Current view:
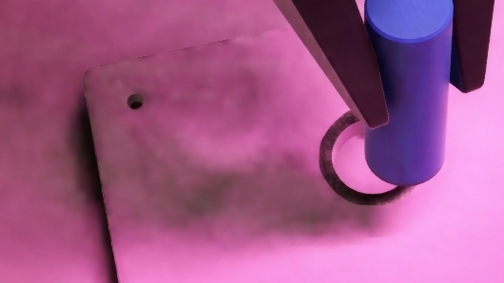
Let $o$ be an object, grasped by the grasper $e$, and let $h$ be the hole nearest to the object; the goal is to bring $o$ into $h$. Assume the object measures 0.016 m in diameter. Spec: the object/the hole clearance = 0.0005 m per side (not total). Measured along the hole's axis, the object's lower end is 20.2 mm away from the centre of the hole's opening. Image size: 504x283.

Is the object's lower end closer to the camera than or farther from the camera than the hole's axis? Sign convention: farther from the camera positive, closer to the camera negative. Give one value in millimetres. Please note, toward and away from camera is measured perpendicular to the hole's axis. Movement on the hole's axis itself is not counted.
-8
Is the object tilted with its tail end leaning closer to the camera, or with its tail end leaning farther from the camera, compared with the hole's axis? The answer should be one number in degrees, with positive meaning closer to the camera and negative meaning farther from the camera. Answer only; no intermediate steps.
-11
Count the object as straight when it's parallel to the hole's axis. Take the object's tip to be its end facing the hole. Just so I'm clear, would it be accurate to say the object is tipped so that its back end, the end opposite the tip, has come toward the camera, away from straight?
No
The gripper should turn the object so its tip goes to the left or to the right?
So the tip goes to the right.
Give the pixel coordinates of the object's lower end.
[405, 153]
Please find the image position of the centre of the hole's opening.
[372, 155]
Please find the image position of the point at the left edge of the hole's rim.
[331, 157]
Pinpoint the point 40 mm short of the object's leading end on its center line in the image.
[407, 35]
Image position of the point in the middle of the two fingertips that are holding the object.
[421, 99]
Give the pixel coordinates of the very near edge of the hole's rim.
[374, 194]
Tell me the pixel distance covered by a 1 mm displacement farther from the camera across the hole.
4.5
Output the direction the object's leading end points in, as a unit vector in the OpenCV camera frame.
[0.02, 0.55, 0.84]
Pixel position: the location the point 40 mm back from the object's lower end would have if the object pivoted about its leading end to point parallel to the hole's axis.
[402, 72]
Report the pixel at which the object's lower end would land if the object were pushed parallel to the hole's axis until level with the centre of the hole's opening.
[406, 189]
